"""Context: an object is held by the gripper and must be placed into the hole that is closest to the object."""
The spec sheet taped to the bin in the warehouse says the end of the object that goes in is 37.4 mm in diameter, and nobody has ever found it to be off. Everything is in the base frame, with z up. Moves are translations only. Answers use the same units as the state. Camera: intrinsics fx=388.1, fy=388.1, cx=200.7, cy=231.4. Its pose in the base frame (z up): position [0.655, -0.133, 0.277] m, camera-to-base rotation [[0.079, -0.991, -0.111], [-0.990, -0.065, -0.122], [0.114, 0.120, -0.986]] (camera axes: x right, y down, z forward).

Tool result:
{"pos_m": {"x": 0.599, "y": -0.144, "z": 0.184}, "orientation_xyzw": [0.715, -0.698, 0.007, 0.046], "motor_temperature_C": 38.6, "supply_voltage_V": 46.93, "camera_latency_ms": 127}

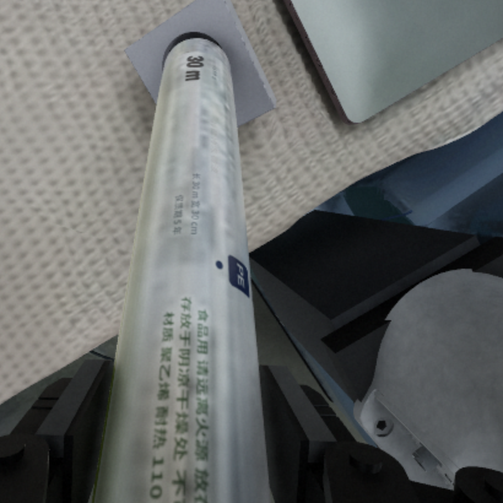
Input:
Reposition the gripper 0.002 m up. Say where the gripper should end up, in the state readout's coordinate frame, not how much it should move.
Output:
{"x": 0.599, "y": -0.144, "z": 0.186}

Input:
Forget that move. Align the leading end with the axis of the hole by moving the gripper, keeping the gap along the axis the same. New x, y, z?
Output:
{"x": 0.599, "y": -0.141, "z": 0.183}
